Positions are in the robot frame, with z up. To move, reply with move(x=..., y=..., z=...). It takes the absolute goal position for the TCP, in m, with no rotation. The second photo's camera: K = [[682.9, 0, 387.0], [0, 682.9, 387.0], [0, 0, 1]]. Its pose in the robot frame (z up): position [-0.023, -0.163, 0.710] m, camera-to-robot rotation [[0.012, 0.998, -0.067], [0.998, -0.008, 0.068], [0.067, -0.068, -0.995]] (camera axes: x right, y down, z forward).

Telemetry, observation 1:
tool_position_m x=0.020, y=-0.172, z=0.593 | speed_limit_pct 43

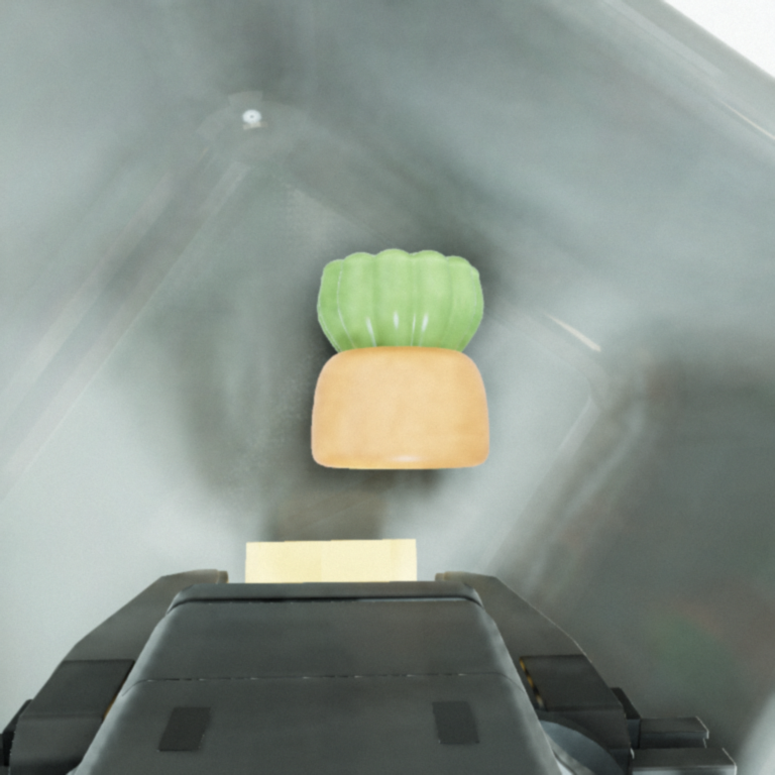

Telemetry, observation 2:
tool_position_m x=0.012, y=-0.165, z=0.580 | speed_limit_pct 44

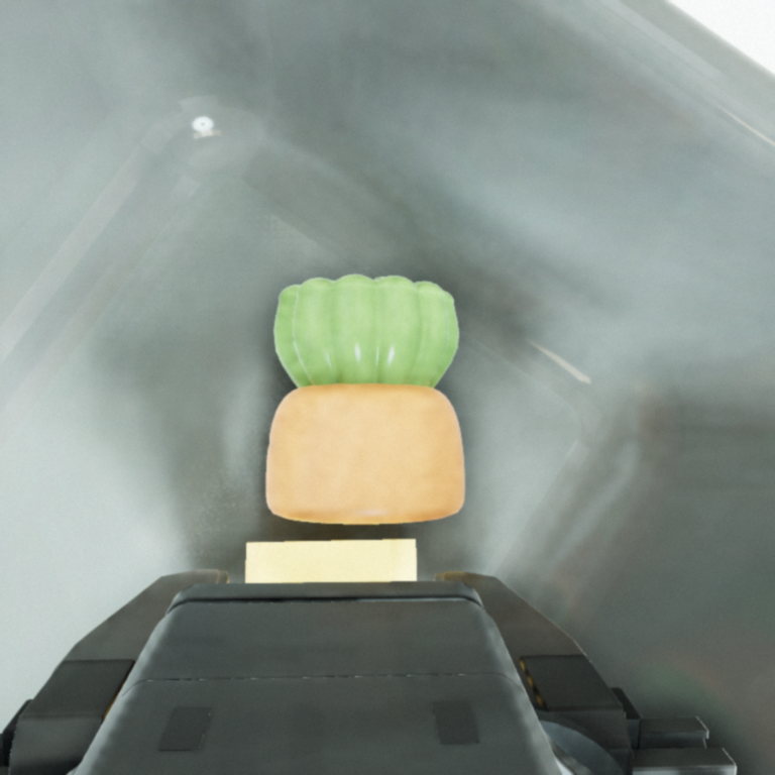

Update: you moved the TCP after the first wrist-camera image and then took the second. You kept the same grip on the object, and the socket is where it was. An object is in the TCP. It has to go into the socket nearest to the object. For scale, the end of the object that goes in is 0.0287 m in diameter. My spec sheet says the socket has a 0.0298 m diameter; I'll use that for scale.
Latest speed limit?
44%
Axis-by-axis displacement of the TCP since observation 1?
x=-0.008, y=0.007, z=-0.013
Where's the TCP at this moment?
x=0.012, y=-0.165, z=0.580
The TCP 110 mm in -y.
move(x=0.012, y=-0.275, z=0.580)
